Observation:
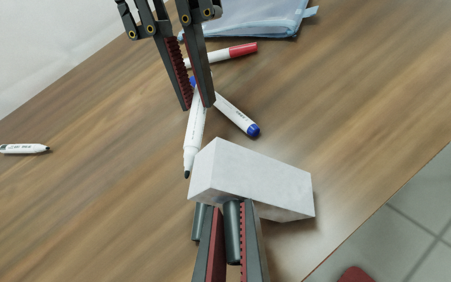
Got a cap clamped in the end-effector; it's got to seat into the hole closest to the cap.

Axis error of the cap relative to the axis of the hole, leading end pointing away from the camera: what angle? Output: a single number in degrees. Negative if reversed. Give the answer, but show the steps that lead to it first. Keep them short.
If it were straight, the cap would be seen about 75° from end-on
It's seen about 68° from end-on
Its rear end leans 75 - 68 = 7° toward the camera, so its leading end points away from the camera
Answer: 7

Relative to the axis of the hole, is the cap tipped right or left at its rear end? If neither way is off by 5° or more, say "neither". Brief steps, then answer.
Leading end at (233, 204)
30 mm back along its center line: (238, 249)
If it were straight, that would be at (230, 250)
The difference has a component of 7.2 px right
At about 1.57 px/mm, that's 7.2 / 1.57 = 4.6 mm
Its rear end leans asin(4.6 / 30) = 9° that way, so its leading end points left
Answer: right

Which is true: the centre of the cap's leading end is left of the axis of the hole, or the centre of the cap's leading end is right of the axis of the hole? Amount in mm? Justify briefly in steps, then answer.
Leading end at (233, 204), hole at (225, 200)
Gap along the axis ≈ 2.4 mm
Pushed straight in, it lands at (234, 201)
Its miss has a component of 8.6 px right
Scale that way ≈ 1.39 px/mm
Offset = 8.6 / 1.39 = 6.2 mm
Answer: right, 6.2 mm
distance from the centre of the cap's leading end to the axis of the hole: 6.2 mm
